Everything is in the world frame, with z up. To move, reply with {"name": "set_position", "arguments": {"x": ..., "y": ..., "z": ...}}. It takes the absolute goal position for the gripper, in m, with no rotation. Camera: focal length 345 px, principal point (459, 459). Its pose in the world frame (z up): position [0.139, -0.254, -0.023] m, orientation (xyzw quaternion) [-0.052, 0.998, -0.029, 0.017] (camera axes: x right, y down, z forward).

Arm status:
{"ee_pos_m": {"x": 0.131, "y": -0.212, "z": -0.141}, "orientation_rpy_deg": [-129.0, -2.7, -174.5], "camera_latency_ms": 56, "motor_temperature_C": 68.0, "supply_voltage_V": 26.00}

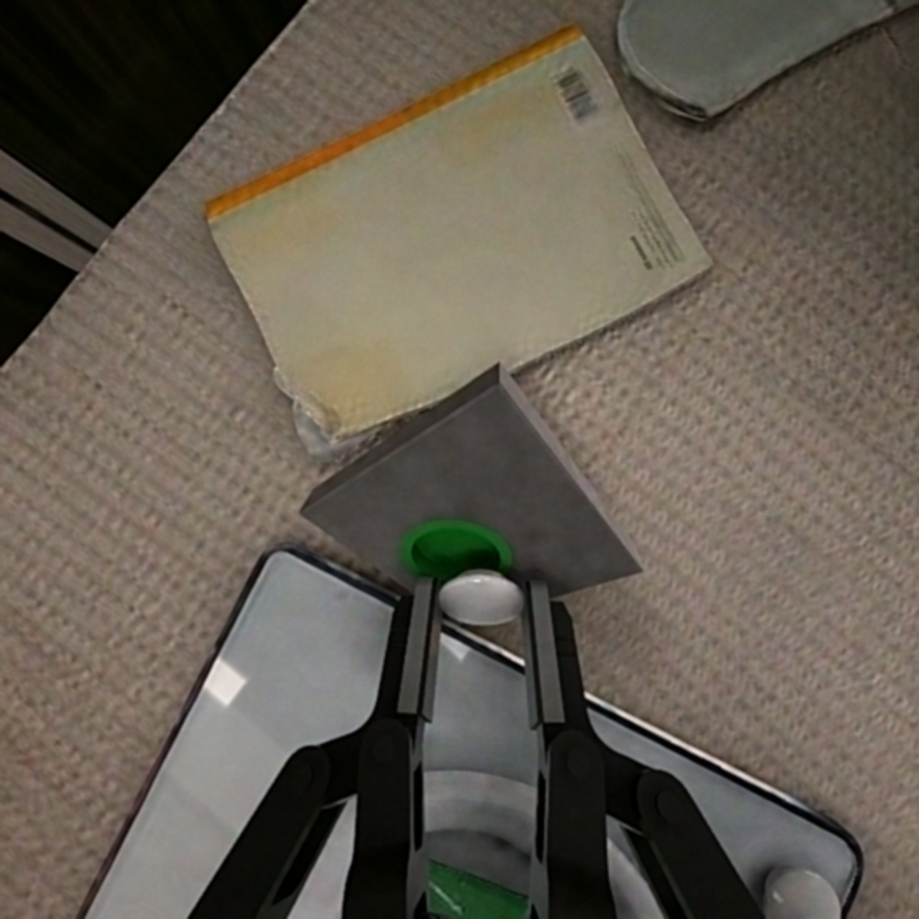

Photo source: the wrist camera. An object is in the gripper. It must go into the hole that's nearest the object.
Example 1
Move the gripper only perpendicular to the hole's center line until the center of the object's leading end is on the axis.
{"name": "set_position", "arguments": {"x": 0.141, "y": -0.220, "z": -0.134}}
